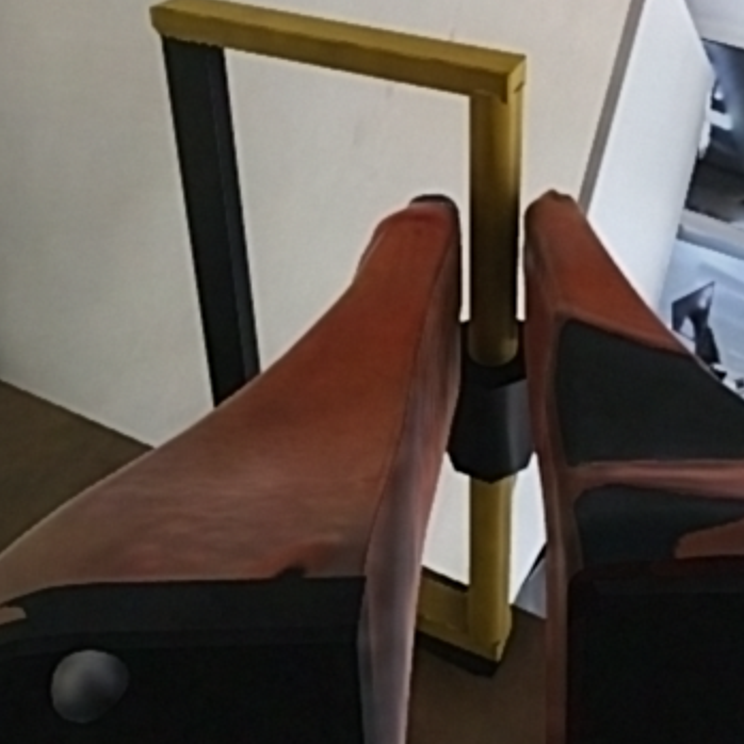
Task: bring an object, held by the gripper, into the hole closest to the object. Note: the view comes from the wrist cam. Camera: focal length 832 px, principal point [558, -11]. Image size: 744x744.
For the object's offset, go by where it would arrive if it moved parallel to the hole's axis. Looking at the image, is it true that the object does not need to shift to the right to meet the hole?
Yes
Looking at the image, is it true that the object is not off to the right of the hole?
No
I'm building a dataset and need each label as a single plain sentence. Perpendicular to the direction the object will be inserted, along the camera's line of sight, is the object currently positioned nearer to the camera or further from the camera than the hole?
It is positioned nearer to the camera.
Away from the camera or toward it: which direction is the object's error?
Toward the camera.
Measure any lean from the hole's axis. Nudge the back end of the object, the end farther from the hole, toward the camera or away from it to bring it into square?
Toward the camera
